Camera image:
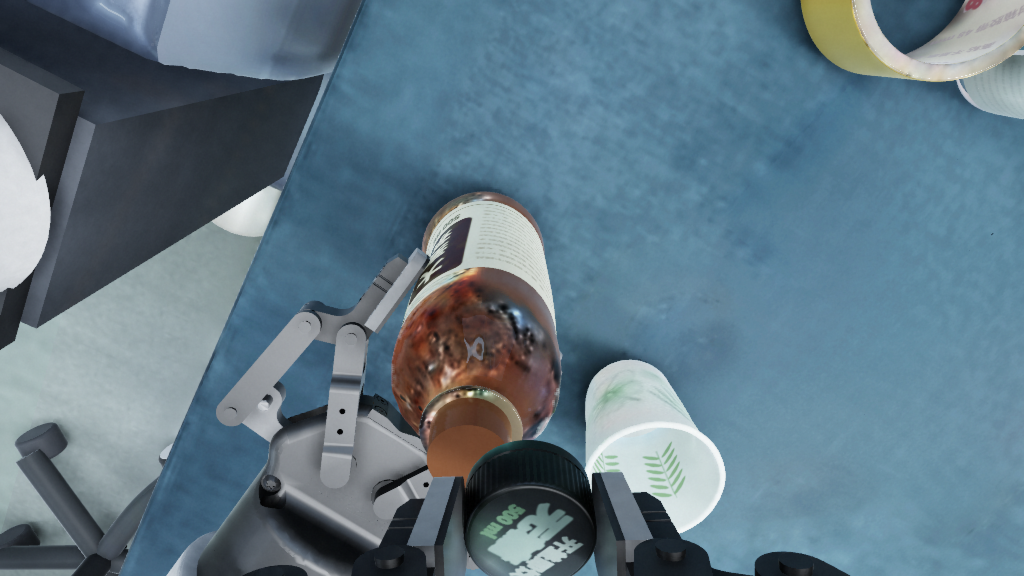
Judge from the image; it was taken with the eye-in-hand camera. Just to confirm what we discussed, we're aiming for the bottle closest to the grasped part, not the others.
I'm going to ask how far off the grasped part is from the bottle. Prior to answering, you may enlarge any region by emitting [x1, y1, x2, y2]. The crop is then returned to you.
[320, 196, 700, 576]
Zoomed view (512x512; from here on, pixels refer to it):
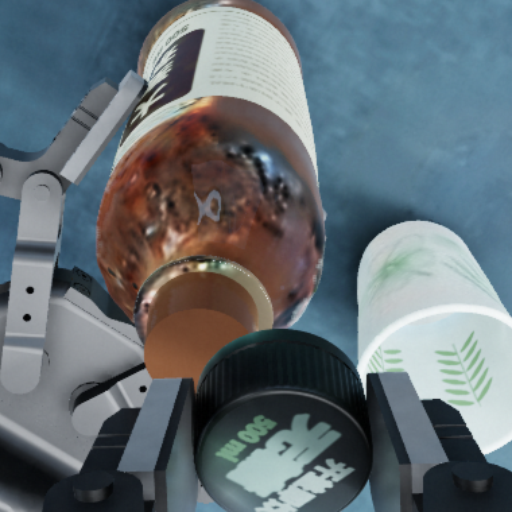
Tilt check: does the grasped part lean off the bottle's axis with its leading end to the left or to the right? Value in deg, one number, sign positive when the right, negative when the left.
-1
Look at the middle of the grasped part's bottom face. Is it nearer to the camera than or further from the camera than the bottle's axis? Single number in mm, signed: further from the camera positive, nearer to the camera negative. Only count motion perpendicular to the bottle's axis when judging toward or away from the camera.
-14
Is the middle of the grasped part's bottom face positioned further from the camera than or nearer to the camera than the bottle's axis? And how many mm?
Nearer, 14 mm
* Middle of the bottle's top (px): (200, 357)
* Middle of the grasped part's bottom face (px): (279, 398)
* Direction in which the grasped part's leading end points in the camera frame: [0.01, -0.36, 0.93]
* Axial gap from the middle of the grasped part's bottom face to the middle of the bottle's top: 29 mm
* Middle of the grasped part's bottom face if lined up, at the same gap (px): (187, 452)
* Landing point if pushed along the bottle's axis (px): (279, 307)
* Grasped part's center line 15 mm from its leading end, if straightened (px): (280, 458)
